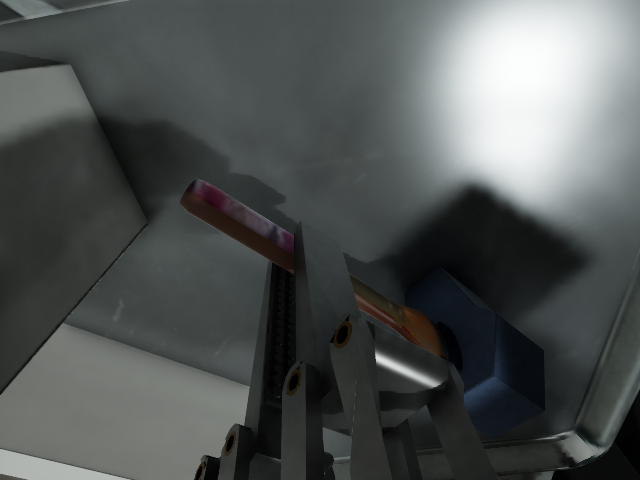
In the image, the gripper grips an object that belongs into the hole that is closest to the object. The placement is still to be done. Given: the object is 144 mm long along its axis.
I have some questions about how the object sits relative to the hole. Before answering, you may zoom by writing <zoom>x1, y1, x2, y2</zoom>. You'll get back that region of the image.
<zoom>350, 240, 530, 420</zoom>
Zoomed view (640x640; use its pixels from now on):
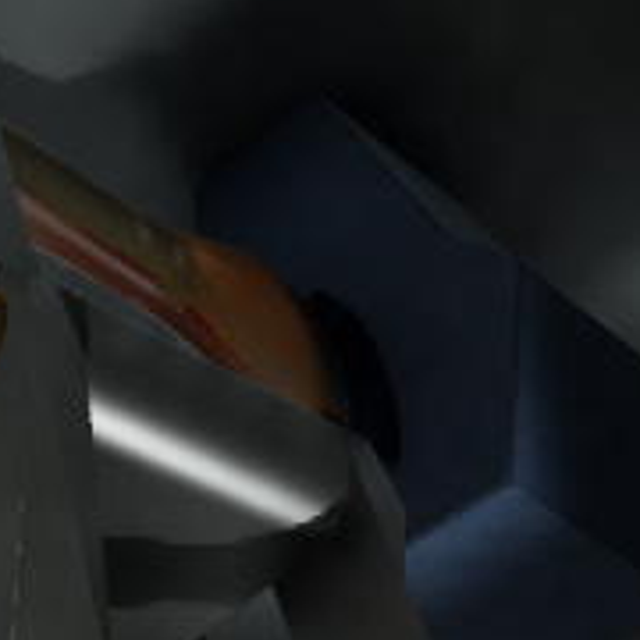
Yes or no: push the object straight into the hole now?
No. Tilt the object's back end 2.2° up in the image and 4.0° toward the camera, pivoting on its leading end. Then slide it straight in.
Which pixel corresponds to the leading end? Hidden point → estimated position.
[331, 374]
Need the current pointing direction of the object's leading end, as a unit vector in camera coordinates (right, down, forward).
[0.81, 0.51, 0.28]
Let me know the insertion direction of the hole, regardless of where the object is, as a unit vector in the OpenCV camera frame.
[0.77, 0.54, 0.35]
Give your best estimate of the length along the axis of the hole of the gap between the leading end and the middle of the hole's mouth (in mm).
3 mm
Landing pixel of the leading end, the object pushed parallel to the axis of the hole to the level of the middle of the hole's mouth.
[344, 383]
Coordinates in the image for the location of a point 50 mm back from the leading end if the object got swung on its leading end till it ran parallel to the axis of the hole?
[83, 208]
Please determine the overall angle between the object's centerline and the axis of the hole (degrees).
4.6°
